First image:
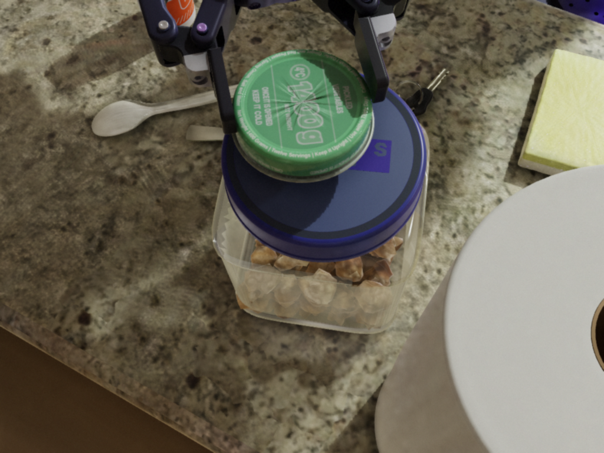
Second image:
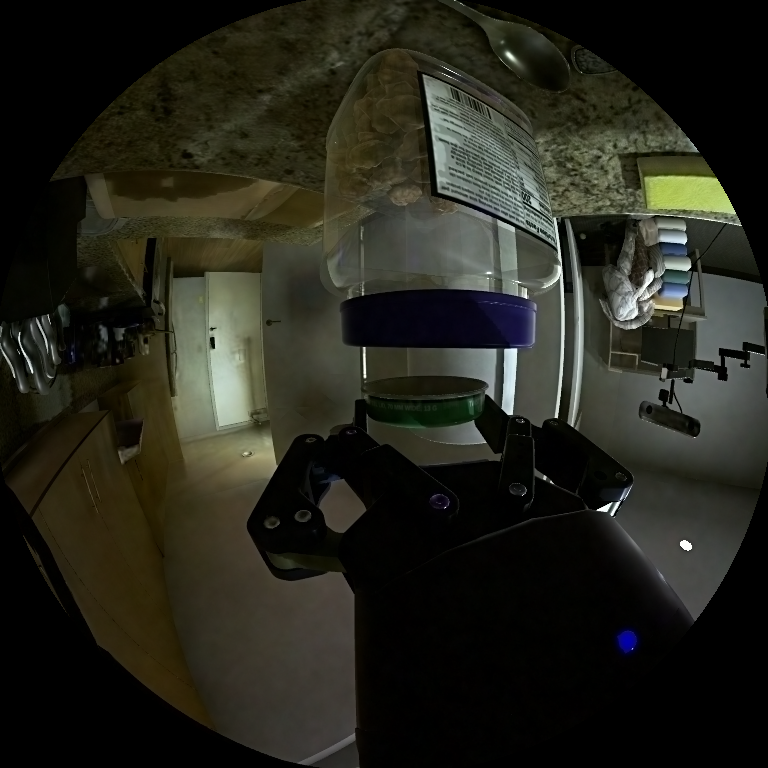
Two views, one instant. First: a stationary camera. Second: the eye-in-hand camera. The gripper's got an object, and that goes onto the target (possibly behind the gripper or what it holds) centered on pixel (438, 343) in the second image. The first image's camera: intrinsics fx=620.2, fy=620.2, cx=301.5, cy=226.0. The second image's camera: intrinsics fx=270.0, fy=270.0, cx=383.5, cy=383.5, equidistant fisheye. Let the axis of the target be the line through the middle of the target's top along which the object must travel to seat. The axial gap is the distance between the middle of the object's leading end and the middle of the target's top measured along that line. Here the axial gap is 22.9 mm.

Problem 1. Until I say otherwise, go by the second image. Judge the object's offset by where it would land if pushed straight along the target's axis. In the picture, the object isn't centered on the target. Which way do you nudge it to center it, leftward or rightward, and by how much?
Rightward, 8.1 mm
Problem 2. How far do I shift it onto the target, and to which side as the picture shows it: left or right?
8.1 mm to the right
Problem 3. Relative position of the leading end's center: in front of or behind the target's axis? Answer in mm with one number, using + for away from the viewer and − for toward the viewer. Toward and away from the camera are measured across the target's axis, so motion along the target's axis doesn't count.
-8.0
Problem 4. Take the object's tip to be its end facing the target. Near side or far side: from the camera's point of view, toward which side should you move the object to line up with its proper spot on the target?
Far side
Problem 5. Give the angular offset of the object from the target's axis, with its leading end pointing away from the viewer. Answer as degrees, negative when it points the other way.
1
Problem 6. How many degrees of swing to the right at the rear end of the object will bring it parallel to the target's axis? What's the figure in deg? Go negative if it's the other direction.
-2
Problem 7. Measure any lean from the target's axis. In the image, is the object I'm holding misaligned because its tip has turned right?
No
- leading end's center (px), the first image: (302,121)
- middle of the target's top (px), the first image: (323,149)
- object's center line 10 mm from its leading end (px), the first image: (302,109)
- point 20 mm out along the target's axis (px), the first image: (323,129)
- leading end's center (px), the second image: (424,383)
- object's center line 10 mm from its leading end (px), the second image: (424,400)
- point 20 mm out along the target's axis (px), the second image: (438,376)
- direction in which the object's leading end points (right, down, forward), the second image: [-0.04, -0.99, -0.15]
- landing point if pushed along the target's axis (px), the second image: (424,344)
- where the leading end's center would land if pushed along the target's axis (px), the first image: (303,143)
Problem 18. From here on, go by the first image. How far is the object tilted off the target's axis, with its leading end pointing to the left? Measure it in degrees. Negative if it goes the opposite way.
1
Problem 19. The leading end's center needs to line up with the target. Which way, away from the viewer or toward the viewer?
toward
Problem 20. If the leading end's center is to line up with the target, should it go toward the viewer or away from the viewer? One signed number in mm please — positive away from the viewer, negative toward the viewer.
-3.9
